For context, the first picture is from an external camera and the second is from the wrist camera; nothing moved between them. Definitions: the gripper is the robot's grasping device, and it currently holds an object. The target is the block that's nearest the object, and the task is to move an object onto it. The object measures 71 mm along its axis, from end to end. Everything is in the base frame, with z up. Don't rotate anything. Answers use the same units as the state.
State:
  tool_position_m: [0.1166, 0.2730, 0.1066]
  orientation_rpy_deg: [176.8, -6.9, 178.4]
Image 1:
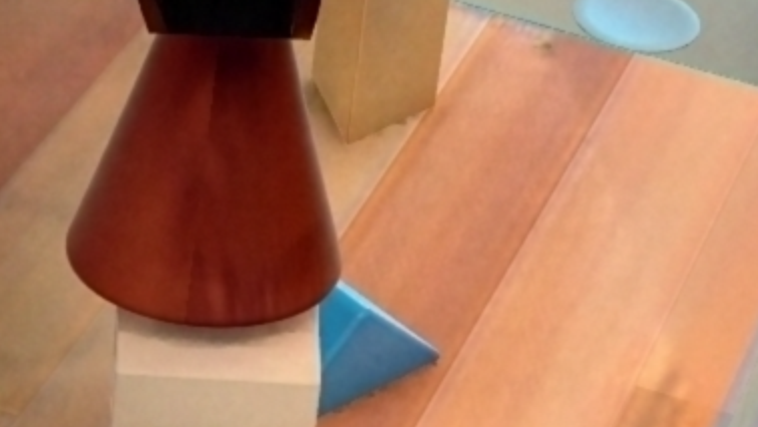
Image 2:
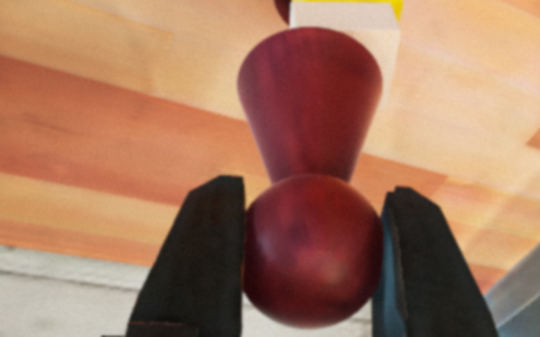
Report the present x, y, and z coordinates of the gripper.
[0.1166, 0.2730, 0.1066]
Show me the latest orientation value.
[176.8, -6.9, 178.4]
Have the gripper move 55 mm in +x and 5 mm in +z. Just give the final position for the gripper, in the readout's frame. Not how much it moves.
[0.1716, 0.2730, 0.1116]
